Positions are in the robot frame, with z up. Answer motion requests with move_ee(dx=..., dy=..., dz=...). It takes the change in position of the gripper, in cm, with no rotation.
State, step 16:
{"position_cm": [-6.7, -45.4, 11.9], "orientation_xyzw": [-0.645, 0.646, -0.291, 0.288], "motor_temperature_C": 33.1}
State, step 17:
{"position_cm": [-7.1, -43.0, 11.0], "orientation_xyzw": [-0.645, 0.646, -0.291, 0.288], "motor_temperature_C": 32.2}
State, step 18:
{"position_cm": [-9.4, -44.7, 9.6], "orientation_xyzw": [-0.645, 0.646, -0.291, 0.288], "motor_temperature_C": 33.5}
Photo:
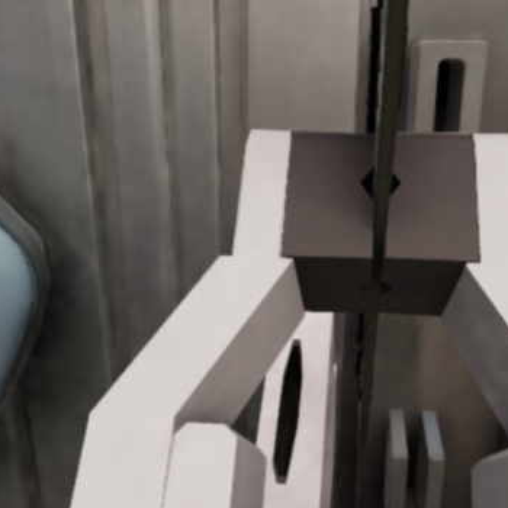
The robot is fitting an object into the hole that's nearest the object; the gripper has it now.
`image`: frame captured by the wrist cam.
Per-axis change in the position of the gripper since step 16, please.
[-2.7, 0.7, -2.3]
